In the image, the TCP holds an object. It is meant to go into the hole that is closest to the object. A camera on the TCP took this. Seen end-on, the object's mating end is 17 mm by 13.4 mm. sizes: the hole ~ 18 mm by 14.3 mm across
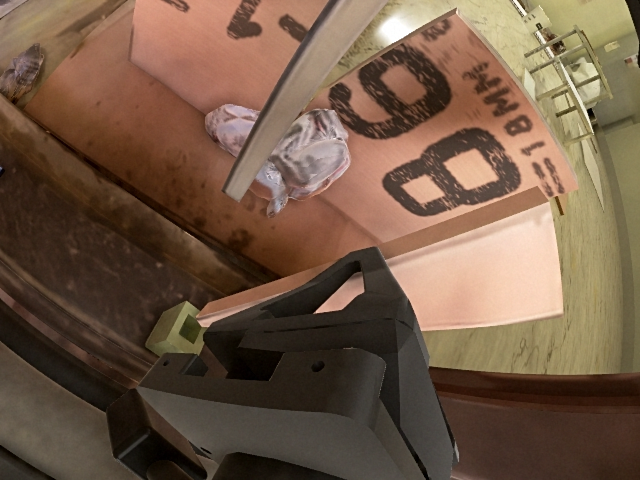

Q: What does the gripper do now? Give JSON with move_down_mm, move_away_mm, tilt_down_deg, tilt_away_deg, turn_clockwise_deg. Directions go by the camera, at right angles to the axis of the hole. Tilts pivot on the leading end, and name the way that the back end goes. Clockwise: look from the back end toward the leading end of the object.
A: {"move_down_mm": 6.3, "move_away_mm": -9.7, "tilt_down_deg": -10, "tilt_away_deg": -4, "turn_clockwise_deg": -14}
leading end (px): [204, 314]
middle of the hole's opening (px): [190, 329]
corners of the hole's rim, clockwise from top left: [188, 313], [203, 324], [193, 344], [178, 333]
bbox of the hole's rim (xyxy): [178, 313, 203, 344]
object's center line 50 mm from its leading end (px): [254, 308]
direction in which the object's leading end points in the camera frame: [-0.85, 0.22, 0.48]
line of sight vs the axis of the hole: 30 degrees
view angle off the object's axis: 38 degrees
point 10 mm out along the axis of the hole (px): [197, 326]
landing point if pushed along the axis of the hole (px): [198, 317]
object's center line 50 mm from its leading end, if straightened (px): [246, 297]
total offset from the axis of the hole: 11.5 mm
